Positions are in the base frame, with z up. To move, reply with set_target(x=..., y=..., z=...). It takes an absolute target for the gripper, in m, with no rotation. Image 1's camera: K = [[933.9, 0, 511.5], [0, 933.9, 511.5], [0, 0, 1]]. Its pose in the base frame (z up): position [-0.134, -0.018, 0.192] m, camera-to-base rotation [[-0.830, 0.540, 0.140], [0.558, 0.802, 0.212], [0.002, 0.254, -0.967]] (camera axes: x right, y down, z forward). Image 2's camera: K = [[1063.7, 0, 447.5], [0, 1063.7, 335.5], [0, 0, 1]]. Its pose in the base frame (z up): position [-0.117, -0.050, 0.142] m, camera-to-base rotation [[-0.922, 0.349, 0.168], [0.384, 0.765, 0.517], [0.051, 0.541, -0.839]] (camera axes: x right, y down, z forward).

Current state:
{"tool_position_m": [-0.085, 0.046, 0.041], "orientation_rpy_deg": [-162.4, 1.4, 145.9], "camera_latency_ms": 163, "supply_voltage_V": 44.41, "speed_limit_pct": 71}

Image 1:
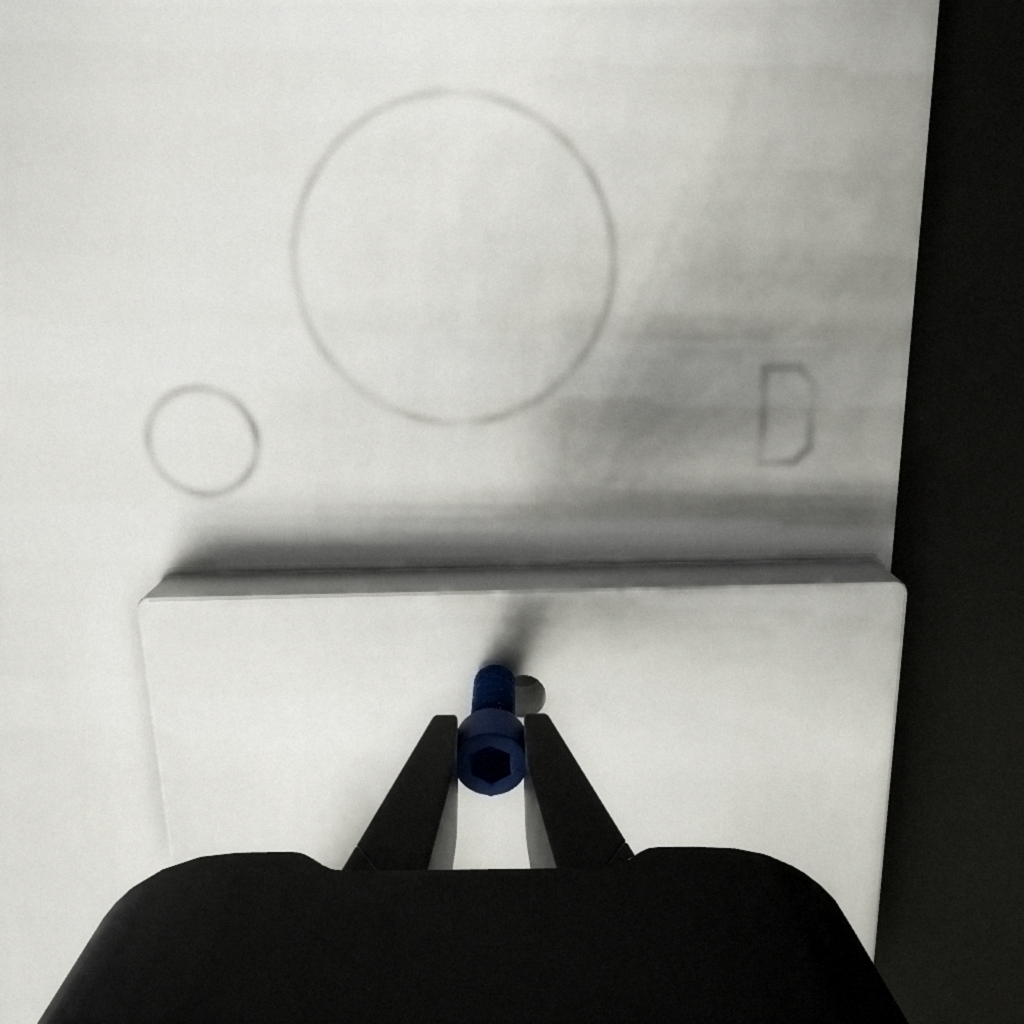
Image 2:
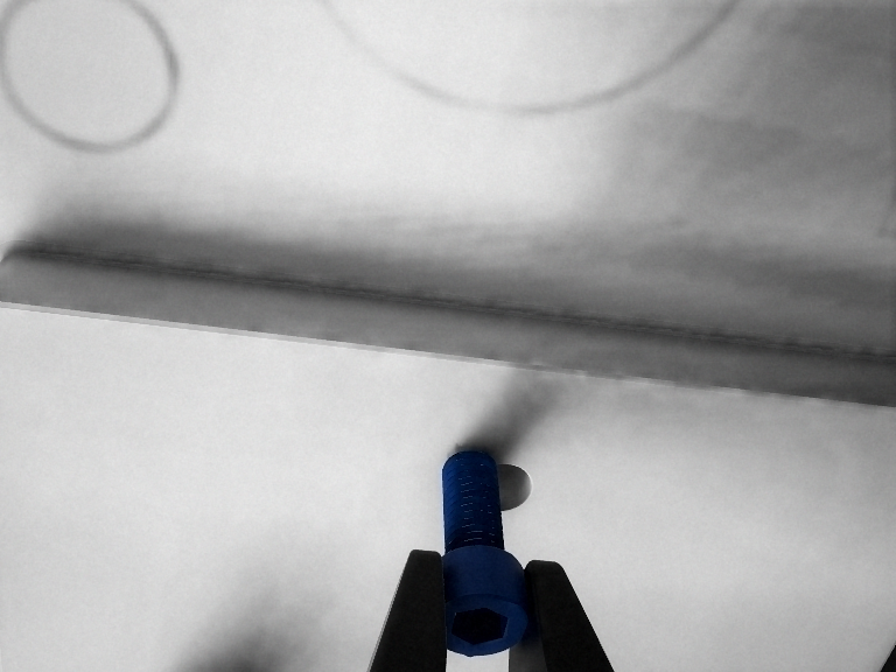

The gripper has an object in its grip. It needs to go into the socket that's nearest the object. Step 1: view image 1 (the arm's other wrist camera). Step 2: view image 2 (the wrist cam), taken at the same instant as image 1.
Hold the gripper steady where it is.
set_target(x=-0.085, y=0.046, z=0.041)
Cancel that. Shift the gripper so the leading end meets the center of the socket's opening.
set_target(x=-0.088, y=0.052, z=0.040)
